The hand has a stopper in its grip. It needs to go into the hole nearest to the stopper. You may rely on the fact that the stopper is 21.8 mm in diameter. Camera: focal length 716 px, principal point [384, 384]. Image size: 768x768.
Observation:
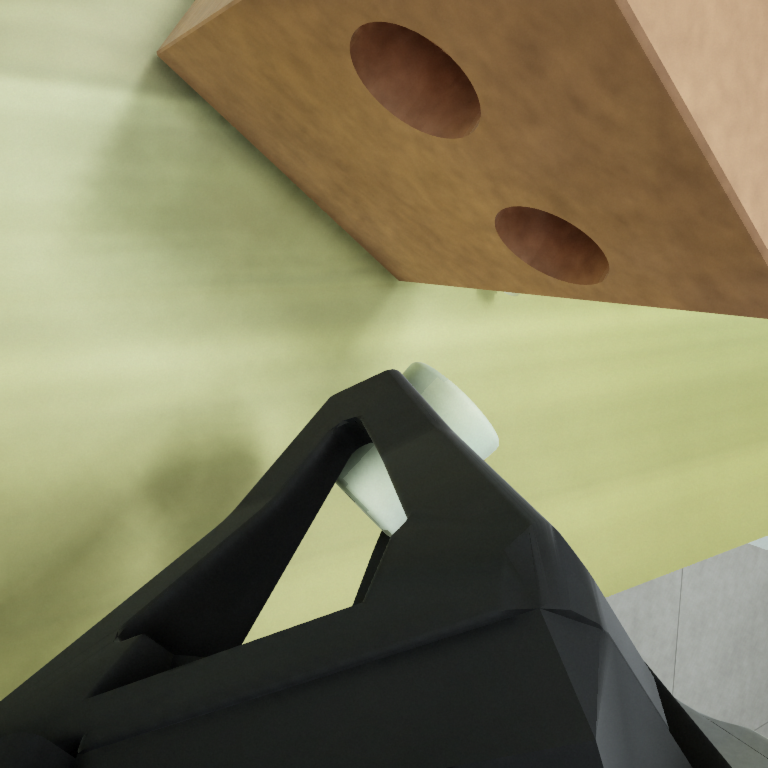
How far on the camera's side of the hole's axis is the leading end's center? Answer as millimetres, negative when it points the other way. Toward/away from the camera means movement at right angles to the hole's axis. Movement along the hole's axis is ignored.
-0.5
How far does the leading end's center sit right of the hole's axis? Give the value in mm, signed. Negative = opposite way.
-0.2
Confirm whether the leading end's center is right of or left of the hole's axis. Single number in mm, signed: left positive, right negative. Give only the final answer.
0.2
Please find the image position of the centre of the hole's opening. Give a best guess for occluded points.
[550, 247]
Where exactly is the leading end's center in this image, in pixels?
[456, 402]
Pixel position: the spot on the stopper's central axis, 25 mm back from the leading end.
[359, 501]
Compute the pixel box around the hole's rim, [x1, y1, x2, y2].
[494, 206, 609, 284]
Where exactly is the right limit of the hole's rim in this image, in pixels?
[606, 278]
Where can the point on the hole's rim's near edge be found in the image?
[566, 220]
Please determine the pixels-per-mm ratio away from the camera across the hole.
2.4
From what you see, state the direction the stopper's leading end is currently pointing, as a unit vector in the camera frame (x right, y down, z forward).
[0.71, -0.69, 0.16]
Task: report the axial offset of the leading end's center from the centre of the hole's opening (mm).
35.0 mm
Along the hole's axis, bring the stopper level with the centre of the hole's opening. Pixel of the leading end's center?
[548, 247]
